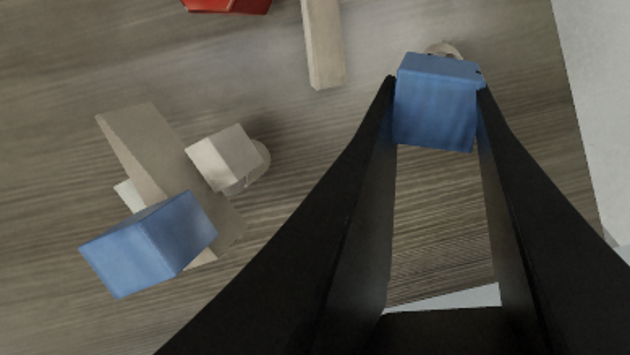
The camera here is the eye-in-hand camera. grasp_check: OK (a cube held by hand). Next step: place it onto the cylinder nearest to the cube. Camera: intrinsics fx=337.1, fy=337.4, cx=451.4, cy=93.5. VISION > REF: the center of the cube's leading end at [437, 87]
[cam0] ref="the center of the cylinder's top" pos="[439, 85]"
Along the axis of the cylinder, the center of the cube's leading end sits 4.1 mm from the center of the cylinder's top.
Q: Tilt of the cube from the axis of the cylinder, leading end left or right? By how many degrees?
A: 0°

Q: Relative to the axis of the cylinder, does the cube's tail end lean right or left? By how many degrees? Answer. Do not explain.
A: 0°

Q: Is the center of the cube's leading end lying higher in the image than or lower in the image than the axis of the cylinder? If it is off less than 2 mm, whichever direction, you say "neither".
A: neither

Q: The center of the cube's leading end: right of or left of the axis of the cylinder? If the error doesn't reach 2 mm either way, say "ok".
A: ok

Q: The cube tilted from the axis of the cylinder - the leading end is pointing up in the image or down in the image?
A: Up

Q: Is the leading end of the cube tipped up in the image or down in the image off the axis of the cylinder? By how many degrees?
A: Up, 7°

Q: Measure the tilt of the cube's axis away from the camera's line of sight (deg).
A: 17°

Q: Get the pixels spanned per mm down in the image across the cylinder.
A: 2.3

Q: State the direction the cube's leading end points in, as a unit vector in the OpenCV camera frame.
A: [-0.03, -0.31, 0.95]

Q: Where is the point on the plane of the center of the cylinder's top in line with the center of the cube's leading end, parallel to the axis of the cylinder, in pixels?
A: [437, 86]
